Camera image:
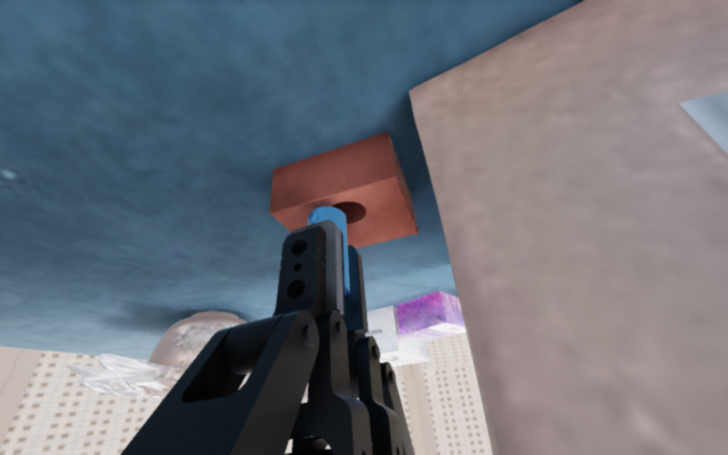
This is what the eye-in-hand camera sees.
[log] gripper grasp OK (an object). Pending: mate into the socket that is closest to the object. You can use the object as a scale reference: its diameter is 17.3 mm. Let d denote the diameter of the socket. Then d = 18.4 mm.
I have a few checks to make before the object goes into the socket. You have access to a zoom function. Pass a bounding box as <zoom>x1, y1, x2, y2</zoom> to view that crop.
<zoom>250, 120, 410, 280</zoom>
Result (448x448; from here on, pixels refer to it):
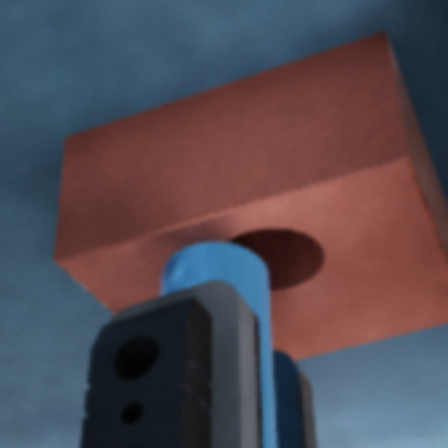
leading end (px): (215, 275)
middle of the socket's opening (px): (270, 261)
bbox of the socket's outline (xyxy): [215, 228, 324, 290]
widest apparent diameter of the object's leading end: 106 px
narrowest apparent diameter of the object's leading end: 66 px
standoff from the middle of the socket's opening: 3.6 mm
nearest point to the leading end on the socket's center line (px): (271, 278)
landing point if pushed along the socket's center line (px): (214, 257)
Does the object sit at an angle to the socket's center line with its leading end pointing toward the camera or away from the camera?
away
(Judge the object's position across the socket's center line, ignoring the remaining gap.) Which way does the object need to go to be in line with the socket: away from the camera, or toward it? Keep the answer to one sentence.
It needs to go away from the camera.
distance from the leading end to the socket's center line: 9.4 mm
